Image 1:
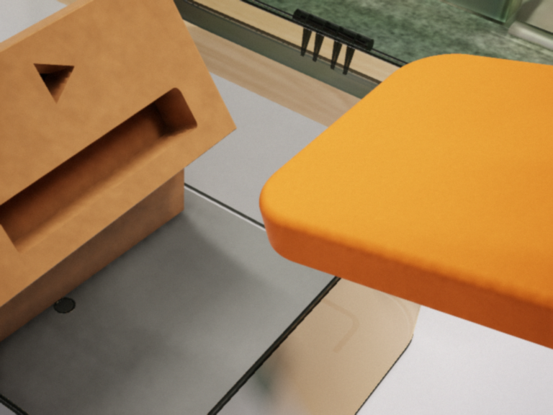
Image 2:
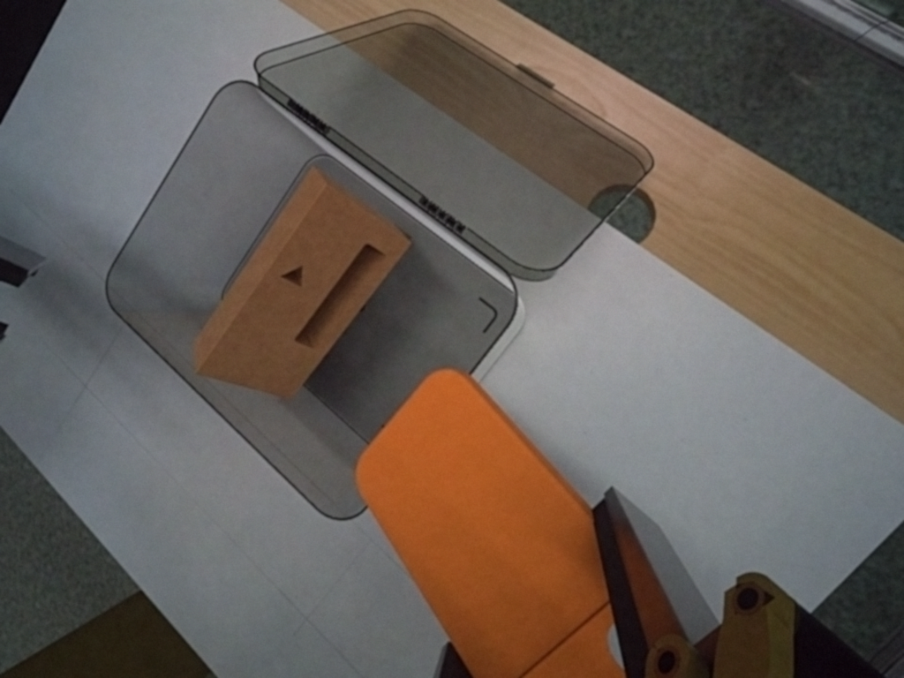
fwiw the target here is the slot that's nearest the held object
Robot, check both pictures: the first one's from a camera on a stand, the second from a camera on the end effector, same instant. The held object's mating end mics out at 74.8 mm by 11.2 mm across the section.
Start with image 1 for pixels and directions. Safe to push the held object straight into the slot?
No. Swing the held object's back end 15° up in the image and 7° closer to the camera, pivoting on its leading end. Then slide it straight in.
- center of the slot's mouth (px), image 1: (104, 164)
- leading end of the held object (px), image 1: (338, 137)
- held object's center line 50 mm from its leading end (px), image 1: (535, 180)
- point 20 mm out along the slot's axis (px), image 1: (137, 161)
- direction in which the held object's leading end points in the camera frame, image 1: [-0.75, -0.22, 0.62]
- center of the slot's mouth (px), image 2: (339, 298)
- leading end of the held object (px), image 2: (399, 415)
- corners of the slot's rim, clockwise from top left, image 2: (366, 242), (386, 255), (315, 349), (293, 341)
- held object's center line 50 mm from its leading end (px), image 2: (466, 505)
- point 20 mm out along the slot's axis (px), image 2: (347, 315)
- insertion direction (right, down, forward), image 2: [-0.44, -0.57, 0.69]
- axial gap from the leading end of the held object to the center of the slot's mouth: 107 mm
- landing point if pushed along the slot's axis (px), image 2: (340, 298)
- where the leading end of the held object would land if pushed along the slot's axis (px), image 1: (105, 164)

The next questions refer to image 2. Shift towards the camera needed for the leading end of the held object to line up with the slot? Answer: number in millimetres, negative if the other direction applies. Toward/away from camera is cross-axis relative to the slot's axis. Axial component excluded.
0

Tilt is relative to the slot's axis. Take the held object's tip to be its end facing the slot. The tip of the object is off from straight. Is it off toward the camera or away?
toward
